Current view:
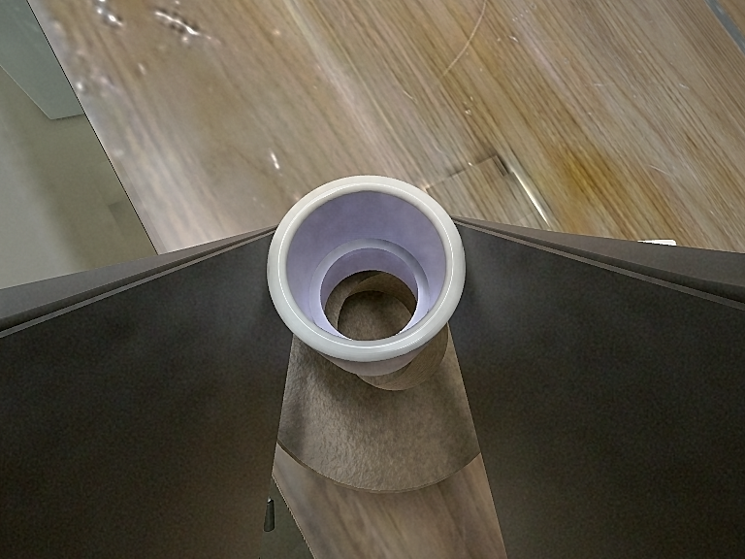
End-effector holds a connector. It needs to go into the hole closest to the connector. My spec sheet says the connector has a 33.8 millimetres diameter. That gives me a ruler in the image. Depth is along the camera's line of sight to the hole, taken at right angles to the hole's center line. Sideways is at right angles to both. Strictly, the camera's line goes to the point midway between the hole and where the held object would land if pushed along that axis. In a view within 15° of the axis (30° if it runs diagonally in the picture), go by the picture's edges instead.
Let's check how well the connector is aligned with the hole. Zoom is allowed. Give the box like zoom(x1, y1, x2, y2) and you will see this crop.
zoom(190, 130, 520, 460)
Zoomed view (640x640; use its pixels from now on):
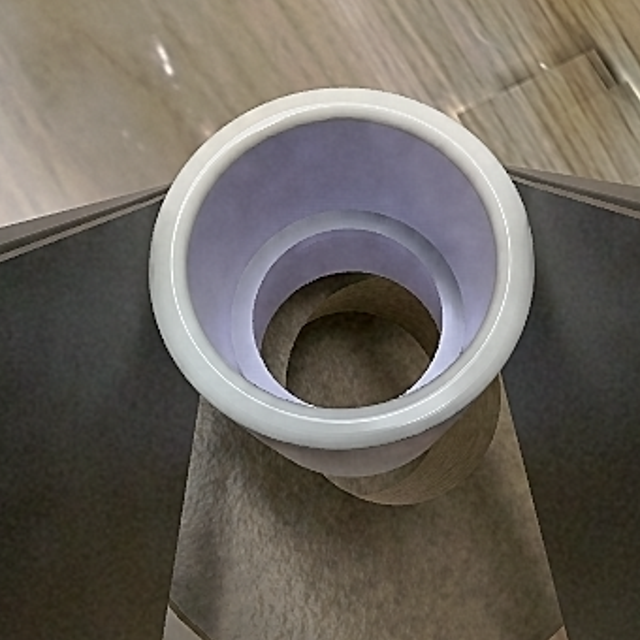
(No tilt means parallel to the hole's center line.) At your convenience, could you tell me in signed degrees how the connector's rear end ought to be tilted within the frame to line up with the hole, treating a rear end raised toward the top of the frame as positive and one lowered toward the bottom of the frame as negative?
-10°
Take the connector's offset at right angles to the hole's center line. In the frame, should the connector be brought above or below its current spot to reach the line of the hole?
Below
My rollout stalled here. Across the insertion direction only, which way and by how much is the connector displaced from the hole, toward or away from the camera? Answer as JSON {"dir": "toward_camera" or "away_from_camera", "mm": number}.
{"dir": "toward_camera", "mm": 6}
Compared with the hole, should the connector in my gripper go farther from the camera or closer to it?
It should go farther from the camera.
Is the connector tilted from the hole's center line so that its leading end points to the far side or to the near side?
far side
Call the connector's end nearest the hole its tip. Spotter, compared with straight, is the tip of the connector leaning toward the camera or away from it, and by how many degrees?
Away from the camera, 12°
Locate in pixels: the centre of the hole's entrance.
(397, 386)
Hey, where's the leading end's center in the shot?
(351, 359)
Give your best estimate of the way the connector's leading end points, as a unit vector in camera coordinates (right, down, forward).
[0.02, 0.31, 0.95]
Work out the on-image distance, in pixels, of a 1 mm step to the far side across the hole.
6.1
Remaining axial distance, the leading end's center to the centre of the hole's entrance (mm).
5 mm
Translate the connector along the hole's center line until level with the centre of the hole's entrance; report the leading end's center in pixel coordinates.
(344, 363)
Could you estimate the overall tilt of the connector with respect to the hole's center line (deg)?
16 degrees
